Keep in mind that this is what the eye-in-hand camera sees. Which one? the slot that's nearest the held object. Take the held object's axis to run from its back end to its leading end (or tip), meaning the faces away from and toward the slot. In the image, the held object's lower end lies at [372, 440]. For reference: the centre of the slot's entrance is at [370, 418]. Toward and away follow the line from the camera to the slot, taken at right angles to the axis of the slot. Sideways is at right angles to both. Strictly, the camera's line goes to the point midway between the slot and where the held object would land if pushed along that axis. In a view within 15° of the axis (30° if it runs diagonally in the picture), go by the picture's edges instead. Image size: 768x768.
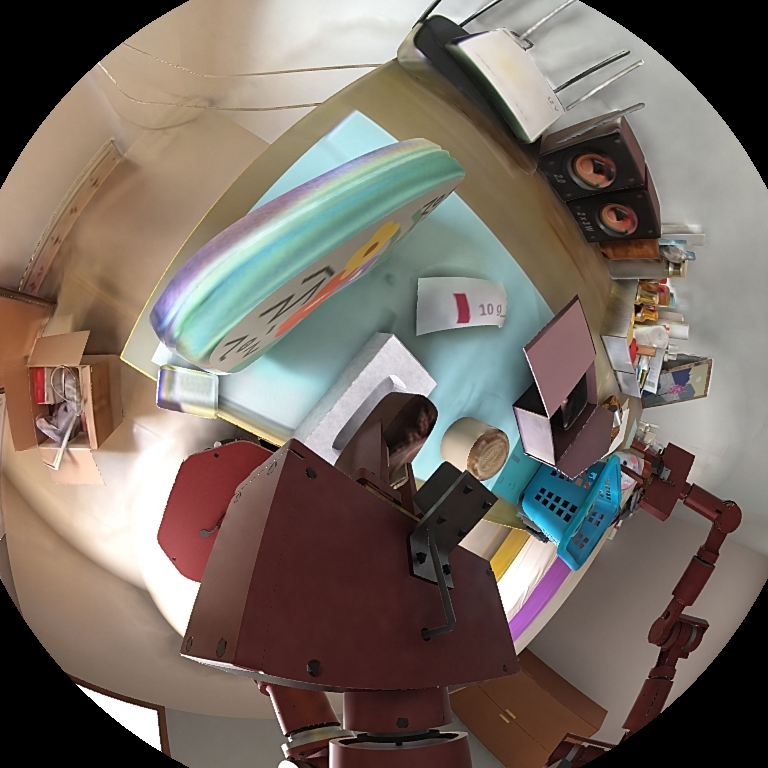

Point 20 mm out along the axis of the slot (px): [381, 426]
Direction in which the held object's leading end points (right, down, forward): [-0.43, -0.03, 0.90]
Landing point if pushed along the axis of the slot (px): [358, 428]
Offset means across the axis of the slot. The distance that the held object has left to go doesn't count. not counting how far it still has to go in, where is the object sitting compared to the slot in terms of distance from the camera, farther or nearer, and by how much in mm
nearer, 3 mm
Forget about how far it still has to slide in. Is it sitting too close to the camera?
Yes
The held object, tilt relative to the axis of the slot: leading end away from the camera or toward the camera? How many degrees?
8° away
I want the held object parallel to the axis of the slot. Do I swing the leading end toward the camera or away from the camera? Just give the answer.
Toward
